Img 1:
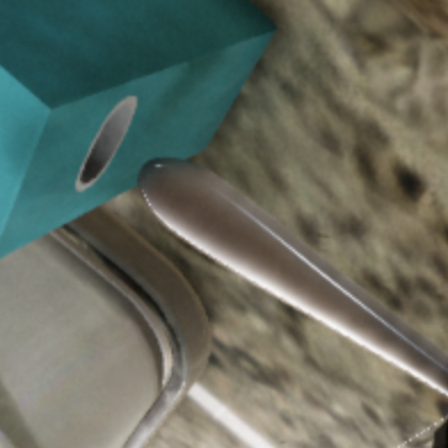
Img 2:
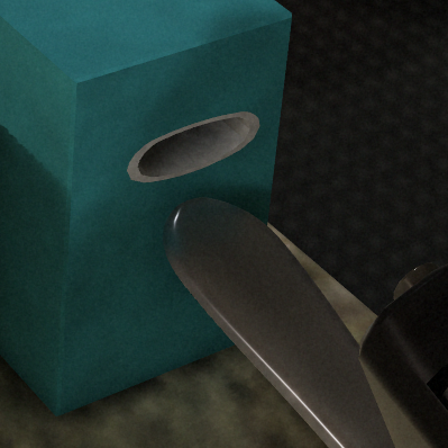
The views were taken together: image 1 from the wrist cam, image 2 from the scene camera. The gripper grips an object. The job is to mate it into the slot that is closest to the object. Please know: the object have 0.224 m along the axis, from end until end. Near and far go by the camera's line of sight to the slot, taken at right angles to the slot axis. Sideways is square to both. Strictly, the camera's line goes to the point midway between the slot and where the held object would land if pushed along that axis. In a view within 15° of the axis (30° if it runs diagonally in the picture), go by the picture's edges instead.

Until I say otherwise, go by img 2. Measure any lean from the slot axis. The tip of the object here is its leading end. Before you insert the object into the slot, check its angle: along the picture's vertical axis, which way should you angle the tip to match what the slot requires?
Down

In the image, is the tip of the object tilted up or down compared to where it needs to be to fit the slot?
up

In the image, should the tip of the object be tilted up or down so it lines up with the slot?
down

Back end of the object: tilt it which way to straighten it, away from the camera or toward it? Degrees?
Toward the camera, 8.5°

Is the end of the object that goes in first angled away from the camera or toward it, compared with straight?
toward

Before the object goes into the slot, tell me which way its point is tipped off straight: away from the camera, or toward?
Toward

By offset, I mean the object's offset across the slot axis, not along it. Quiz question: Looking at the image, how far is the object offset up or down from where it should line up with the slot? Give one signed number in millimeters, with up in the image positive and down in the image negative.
-7.6 mm

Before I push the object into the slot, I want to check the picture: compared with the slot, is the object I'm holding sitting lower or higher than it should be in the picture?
lower

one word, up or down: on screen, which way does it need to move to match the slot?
up
